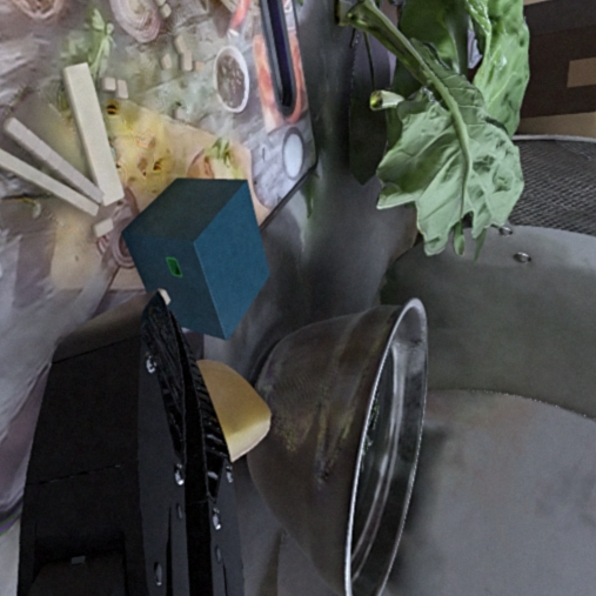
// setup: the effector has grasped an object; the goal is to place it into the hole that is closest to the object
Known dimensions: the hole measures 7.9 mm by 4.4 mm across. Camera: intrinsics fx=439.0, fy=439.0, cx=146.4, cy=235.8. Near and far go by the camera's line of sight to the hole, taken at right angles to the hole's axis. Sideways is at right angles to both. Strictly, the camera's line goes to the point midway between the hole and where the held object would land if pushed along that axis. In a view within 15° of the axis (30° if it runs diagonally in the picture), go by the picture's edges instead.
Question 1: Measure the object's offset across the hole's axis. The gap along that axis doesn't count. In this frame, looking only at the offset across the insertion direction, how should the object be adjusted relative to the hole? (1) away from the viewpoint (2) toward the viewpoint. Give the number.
2
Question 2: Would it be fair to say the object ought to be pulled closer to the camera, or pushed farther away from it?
pulled
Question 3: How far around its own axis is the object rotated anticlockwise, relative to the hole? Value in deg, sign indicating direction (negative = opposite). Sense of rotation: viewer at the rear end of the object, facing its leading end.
0
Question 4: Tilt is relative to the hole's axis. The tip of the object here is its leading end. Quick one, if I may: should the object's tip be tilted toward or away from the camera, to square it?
Away
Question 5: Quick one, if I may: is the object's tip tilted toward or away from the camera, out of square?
Toward
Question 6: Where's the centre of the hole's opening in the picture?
[174, 267]
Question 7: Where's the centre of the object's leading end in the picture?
[164, 293]
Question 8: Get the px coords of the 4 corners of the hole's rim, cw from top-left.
[166, 258], [175, 260], [181, 275], [172, 273]
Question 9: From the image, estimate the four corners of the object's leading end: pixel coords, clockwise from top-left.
[158, 286], [165, 289], [171, 300], [164, 298]
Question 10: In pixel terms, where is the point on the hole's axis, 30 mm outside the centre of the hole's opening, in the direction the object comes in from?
[129, 319]
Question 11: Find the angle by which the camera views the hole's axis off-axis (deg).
56
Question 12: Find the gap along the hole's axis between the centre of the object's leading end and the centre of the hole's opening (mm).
10.9
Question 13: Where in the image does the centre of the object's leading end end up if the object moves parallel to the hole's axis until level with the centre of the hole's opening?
[179, 275]
